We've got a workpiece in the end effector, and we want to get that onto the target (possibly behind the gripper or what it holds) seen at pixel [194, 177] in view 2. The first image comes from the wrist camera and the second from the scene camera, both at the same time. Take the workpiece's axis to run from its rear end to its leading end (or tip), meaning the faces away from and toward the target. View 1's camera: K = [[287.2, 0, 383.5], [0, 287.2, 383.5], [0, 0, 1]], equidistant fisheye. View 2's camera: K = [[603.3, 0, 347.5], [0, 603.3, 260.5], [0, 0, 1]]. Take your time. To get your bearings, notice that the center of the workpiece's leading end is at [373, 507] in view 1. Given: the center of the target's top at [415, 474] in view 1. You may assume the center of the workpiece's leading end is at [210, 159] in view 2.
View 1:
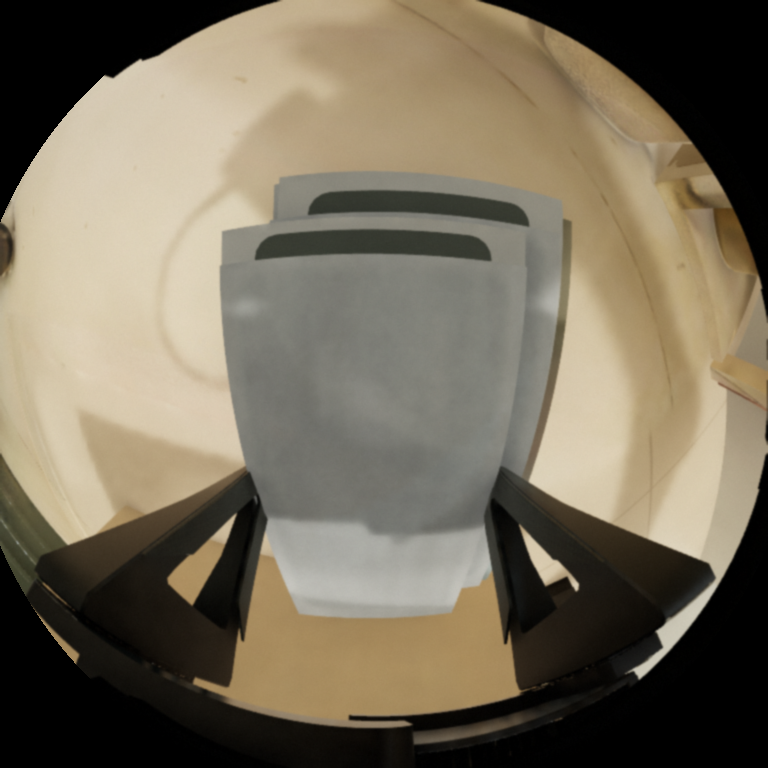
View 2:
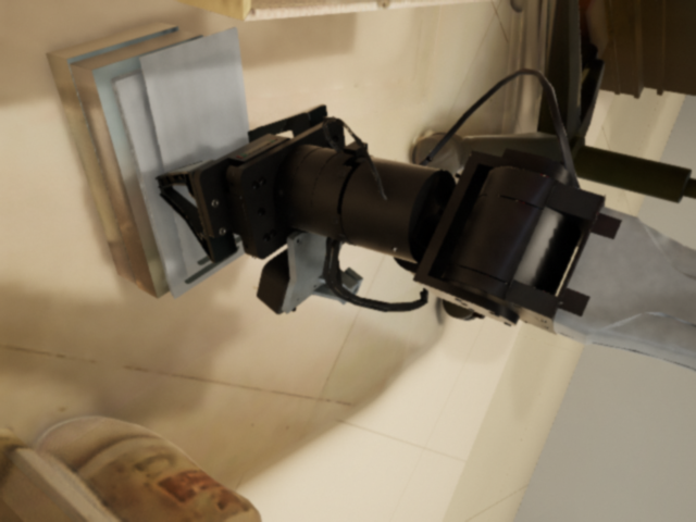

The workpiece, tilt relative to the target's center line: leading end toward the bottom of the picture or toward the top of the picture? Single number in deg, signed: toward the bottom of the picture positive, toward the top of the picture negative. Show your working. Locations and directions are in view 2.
Leading end at [210, 159]
10 mm back along its center line: [219, 162]
If it were straight, that would be at [219, 162]
The difference has a component of 0.5 px toward the bottom of the picture
At about 1.33 px/mm, that's 0.5 / 1.33 = 0.4 mm
Its rear end leans asin(0.4 / 10) = 2° that way, so its leading end points toward the top of the picture
Answer: -2
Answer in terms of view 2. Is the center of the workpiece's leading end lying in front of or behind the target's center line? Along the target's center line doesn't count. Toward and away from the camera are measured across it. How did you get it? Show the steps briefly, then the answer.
View 2: leading end at [210, 159], target at [194, 177]
View 1: leading end at [373, 507], target at [415, 474]
Let g be the gap along the axis, d the offset away from view 2's camera, and s the offset downward in view 2
s ≈ -17.1 mm
In view 2 it looks 6.3 mm out along the axis: 0.68 g + 0.73 d + 0.02 s = 6.3
In view 1 it looks 8.7 mm out along the axis: 0.63 g - 0.6 d - 0.49 s = 8.7
Solving: g = 4.9 mm, d = 4.6 mm
Answer: behind
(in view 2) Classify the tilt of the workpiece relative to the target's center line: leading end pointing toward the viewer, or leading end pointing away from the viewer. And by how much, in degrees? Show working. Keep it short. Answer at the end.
If it were straight, the workpiece would be seen about 44° from end-on
It's seen about 44° from end-on
Its rear end leans 44 - 44 = 0°
Answer: 0 degrees
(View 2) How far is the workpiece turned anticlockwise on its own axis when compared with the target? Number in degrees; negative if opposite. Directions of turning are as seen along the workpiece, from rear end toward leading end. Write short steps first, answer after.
Across its leading end, its midline runs from [190, 41] to [226, 252]
Matched to the target, that would run from [189, 41] to [226, 252]
So it's rolled about 1° clockwise
Answer: -1
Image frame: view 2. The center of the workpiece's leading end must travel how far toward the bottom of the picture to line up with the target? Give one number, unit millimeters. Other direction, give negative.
17.1
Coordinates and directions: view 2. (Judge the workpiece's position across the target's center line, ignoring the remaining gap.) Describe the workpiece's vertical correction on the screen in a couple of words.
Move it down
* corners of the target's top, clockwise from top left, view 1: [267, 196], [561, 213], [479, 586], [324, 594]
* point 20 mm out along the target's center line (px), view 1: [423, 517]
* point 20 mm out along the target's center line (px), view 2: [212, 183]
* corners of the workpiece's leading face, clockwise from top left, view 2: [139, 57], [235, 26], [260, 231], [187, 277]
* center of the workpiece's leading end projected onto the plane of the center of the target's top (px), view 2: [206, 157]
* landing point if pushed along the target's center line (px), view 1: [373, 497]
